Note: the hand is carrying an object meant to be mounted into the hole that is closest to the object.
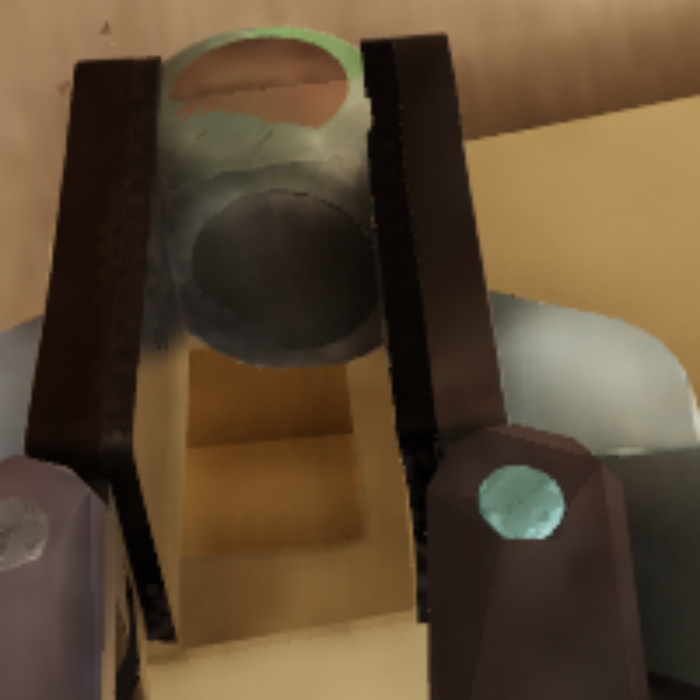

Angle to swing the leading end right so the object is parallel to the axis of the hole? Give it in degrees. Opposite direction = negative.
1
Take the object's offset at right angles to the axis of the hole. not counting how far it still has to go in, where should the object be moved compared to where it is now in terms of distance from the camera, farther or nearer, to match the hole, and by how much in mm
farther, 2.1 mm
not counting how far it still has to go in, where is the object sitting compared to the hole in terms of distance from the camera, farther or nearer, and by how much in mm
nearer, 2.1 mm
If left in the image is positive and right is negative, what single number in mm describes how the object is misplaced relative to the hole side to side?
-9.6 mm
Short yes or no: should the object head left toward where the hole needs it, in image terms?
Yes
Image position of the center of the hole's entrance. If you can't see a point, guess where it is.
(221, 444)
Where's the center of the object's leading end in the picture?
(301, 290)
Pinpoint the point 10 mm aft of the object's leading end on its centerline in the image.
(276, 187)
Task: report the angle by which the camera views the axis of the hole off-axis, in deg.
47
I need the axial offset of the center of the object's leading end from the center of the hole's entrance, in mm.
14.4
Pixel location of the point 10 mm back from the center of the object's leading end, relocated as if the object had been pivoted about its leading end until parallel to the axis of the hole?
(273, 189)
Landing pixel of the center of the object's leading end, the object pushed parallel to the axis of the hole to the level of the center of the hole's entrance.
(338, 428)
